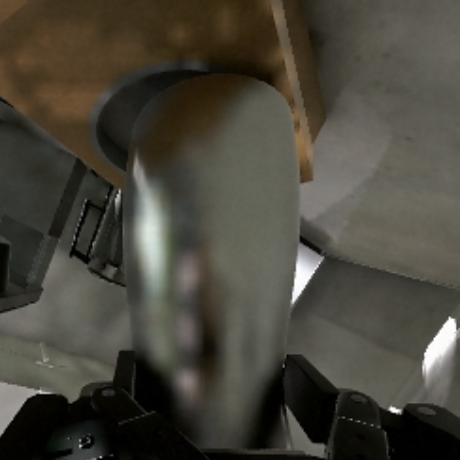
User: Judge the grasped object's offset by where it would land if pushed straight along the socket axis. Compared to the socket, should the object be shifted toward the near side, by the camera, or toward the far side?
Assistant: Toward the far side, 7 mm.
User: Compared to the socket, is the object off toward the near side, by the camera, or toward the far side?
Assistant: Toward the near side, 7 mm.
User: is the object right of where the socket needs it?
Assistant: yes
